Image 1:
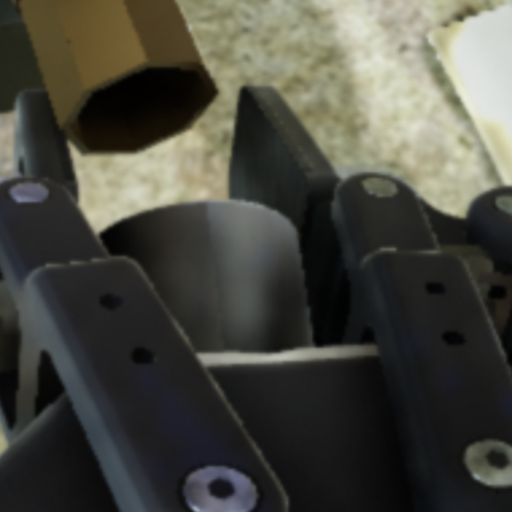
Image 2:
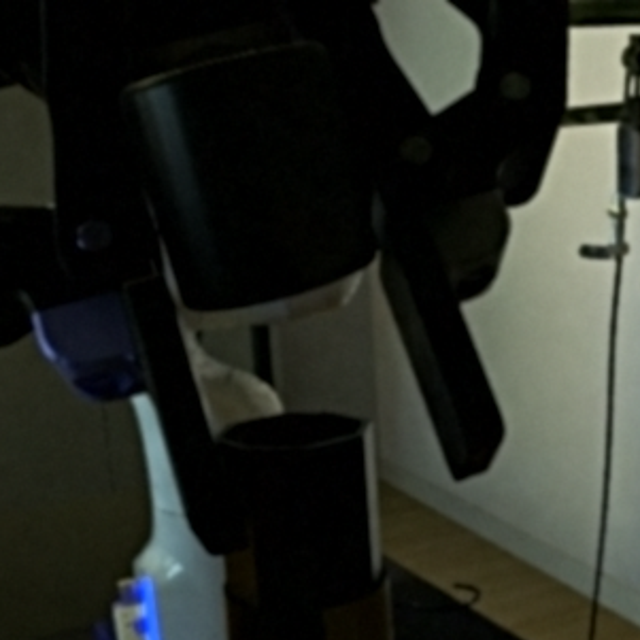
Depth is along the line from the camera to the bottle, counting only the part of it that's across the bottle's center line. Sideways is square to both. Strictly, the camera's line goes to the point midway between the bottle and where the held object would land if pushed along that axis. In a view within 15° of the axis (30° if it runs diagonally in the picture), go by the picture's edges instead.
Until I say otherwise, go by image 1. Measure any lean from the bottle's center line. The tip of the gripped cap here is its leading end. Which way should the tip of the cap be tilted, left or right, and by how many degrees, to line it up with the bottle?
Left, 12 degrees
